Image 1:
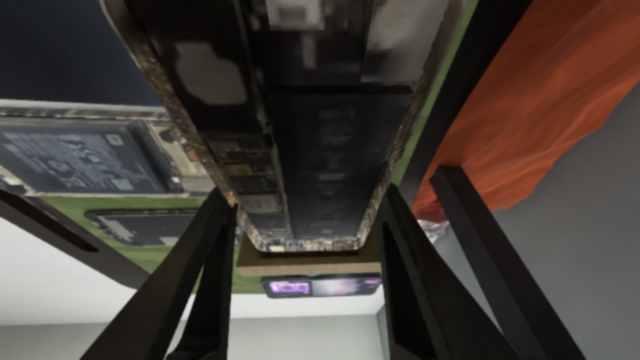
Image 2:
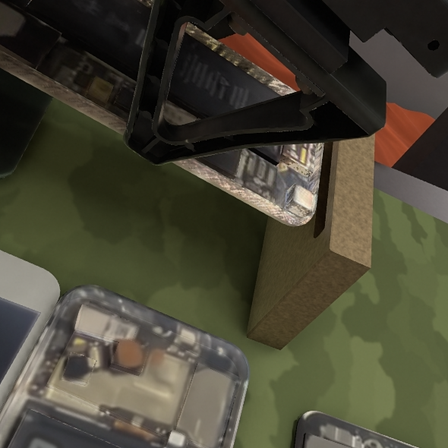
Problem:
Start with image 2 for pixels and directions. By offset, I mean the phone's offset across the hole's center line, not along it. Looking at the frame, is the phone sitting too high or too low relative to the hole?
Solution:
Too low
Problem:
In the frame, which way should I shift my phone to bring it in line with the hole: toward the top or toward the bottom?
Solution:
top
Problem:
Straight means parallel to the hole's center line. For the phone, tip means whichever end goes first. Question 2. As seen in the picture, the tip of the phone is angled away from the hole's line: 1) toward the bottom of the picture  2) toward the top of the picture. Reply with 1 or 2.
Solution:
1
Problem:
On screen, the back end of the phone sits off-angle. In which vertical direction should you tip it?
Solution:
Down
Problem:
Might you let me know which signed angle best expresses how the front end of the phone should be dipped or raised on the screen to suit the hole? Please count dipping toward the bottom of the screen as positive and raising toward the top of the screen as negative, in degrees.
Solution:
-5°
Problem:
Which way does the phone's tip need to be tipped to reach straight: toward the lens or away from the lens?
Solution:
Toward the lens, by 4°.
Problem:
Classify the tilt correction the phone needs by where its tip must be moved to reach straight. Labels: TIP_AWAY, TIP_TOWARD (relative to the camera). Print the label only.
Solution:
TIP_TOWARD
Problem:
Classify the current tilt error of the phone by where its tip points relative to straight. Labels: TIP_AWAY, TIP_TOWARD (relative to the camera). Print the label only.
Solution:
TIP_AWAY
